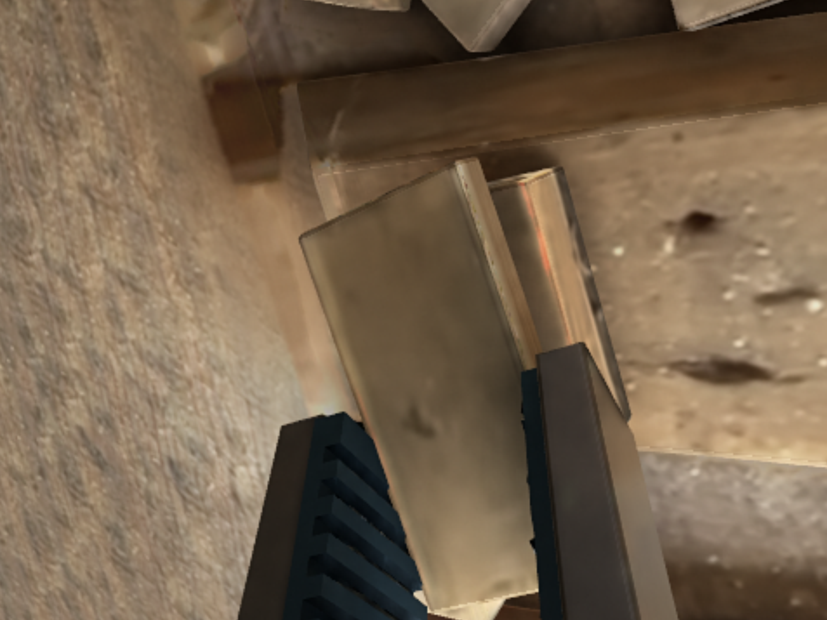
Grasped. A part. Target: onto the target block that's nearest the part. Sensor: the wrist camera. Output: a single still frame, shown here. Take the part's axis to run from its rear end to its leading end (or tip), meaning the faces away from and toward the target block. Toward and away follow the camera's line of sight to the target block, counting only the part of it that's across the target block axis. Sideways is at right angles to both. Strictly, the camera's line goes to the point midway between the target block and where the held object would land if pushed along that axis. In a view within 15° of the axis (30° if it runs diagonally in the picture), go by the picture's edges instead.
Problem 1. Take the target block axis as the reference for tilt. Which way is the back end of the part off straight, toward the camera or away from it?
Toward the camera, by 15°.

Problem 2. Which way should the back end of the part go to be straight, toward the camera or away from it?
Away from the camera, by 15°.

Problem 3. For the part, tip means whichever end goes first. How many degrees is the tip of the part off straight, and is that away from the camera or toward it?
15°, away from the camera

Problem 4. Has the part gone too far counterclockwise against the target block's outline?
Yes

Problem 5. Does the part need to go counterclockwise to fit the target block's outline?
No

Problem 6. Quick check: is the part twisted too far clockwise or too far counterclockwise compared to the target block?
counterclockwise
